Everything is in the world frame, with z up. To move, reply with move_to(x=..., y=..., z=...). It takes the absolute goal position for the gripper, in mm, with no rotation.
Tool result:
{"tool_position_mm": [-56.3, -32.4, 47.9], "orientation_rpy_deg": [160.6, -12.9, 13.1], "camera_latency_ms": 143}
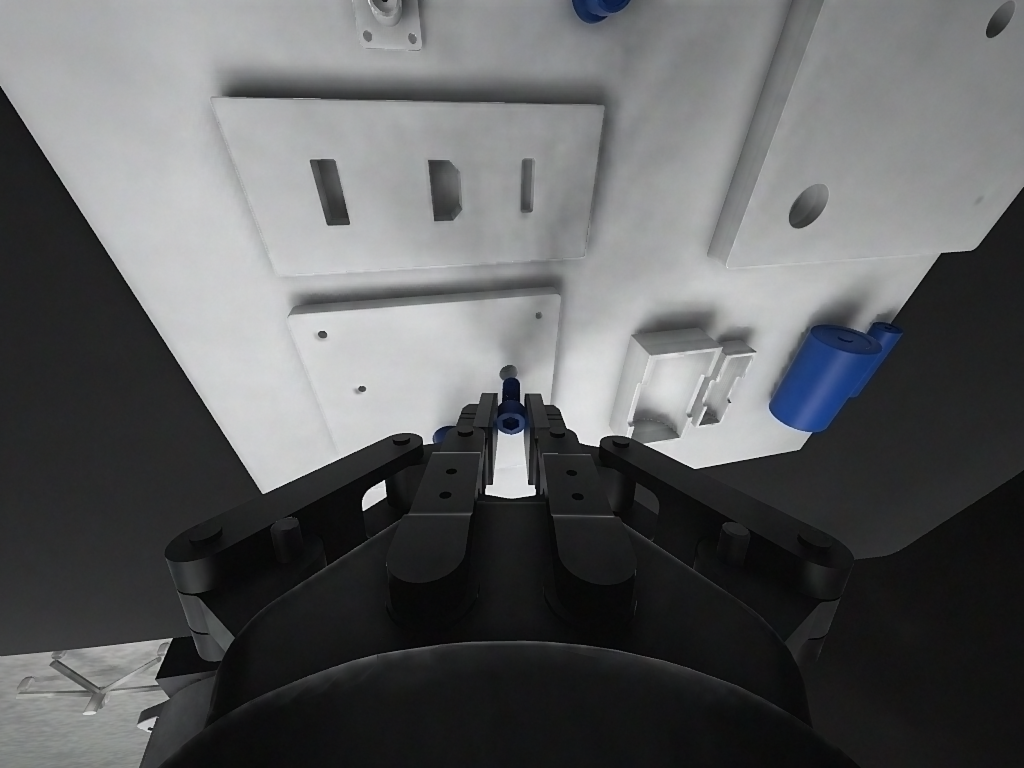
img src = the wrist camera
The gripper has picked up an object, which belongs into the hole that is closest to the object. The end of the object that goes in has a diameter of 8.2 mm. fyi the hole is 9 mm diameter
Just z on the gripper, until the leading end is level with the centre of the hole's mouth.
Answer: move_to(x=-56.3, y=-32.4, z=42.9)
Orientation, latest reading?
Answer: [160.6, -12.9, 13.1]
